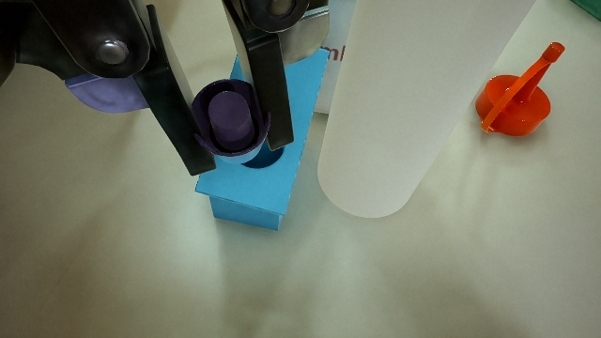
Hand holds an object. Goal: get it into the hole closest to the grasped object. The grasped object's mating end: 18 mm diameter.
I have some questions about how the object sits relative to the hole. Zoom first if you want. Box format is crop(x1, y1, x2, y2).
crop(150, 80, 300, 230)
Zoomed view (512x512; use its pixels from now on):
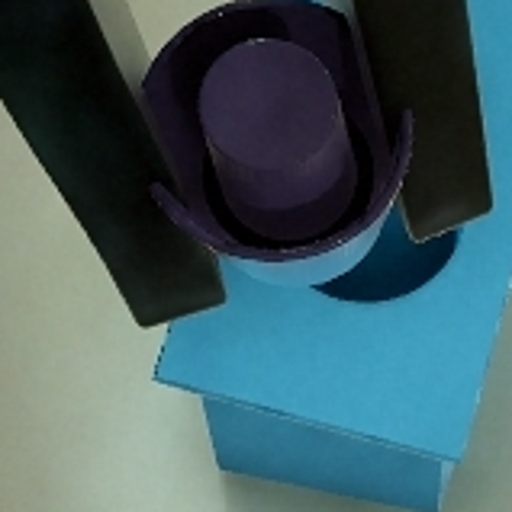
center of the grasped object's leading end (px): x=295, y=199
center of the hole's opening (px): x=366, y=203
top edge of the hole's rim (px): x=367, y=106
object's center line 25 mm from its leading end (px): x=272, y=116
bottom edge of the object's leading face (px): x=294, y=288
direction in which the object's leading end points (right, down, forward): [-0.10, 0.14, 0.98]
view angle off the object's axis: 13 degrees
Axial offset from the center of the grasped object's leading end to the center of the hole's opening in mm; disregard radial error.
Unclear from nearly end-on: roughly 25 to 40 mm. A look from the side would settle it.
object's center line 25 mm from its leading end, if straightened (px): x=273, y=127
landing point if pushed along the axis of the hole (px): x=311, y=248
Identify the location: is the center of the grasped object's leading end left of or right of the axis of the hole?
left
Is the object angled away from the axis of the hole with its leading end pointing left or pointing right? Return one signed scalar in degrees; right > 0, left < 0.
0
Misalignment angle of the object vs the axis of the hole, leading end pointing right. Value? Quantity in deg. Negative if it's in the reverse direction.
0
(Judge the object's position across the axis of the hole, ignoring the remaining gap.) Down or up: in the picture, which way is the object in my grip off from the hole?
down
